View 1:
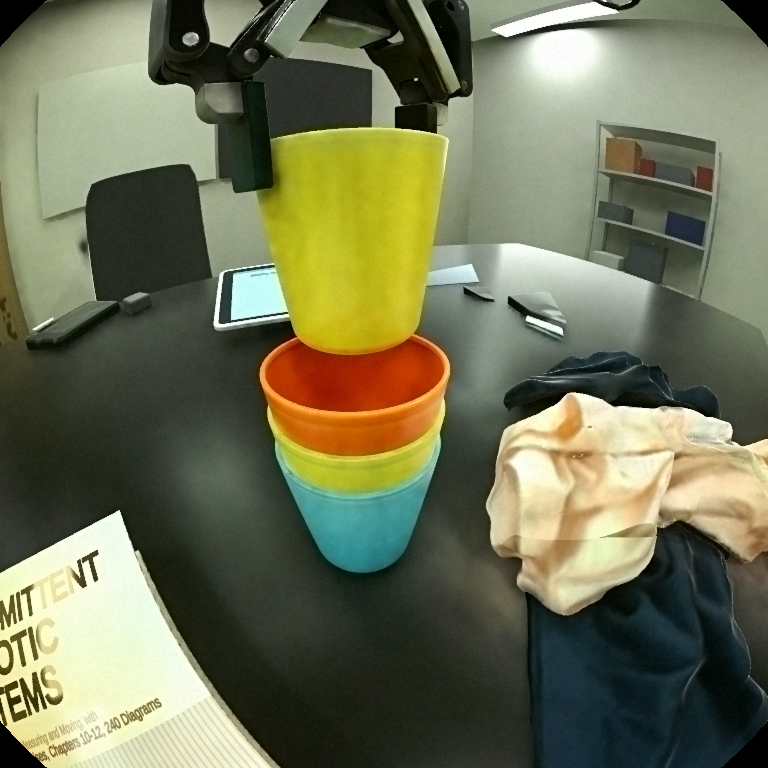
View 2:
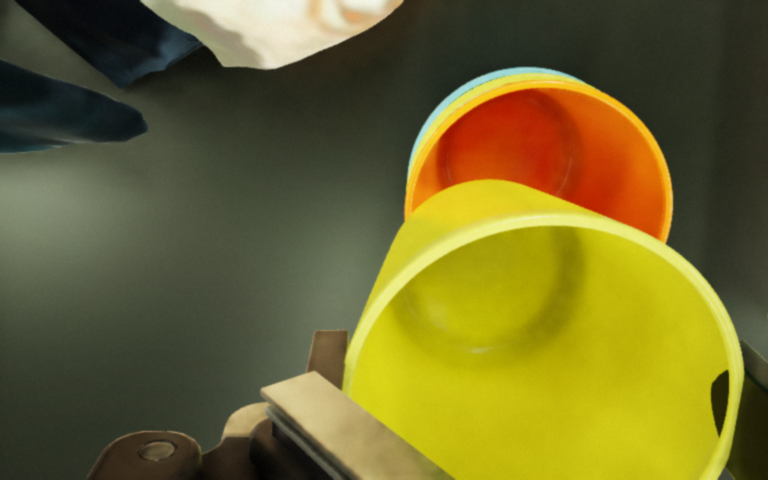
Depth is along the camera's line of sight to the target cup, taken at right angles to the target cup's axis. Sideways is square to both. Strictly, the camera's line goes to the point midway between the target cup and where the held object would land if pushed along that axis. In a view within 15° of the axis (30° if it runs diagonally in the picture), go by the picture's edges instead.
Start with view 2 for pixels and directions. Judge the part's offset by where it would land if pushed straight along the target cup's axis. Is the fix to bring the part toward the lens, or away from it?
Toward the lens, 9.7 mm.

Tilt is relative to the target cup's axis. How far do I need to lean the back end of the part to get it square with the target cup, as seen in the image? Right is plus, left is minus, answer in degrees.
-3.7°

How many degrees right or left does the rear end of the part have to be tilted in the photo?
3.7° left.

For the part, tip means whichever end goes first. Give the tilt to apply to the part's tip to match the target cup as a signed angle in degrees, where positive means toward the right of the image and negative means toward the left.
+3.7°

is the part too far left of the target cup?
yes

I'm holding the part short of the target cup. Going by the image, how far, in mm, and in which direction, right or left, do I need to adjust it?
20.2 mm, right
